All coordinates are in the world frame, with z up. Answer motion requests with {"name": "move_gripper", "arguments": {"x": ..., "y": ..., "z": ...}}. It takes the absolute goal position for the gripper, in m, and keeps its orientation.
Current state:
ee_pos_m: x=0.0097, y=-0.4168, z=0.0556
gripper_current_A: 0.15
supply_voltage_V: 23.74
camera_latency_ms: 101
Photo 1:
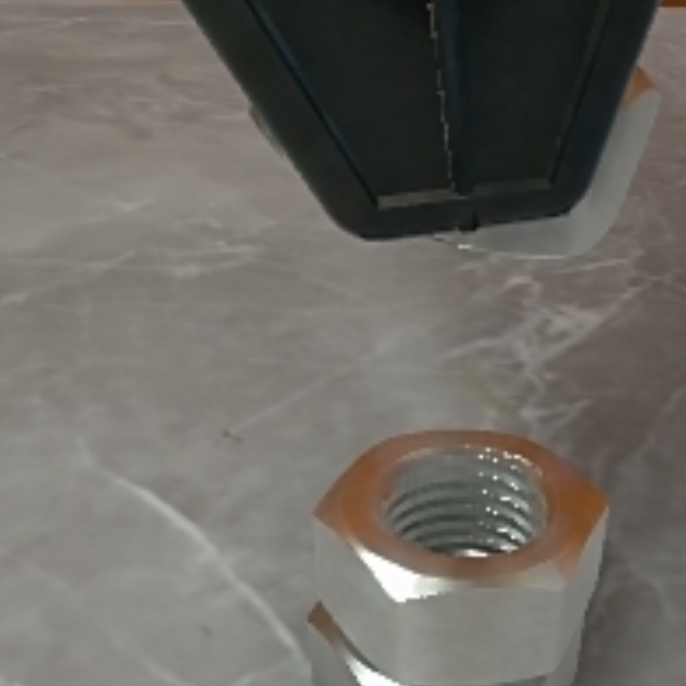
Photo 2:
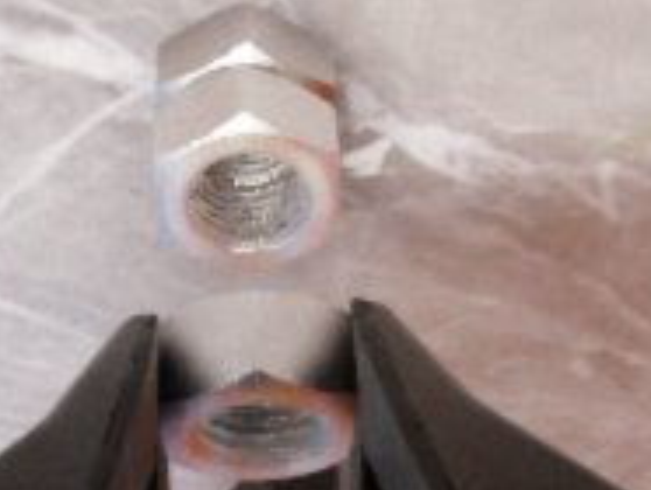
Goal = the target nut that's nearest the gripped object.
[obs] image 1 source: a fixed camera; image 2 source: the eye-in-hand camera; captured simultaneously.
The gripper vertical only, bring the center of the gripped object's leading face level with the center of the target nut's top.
{"name": "move_gripper", "arguments": {"x": 0.0097, "y": -0.4168, "z": 0.0285}}
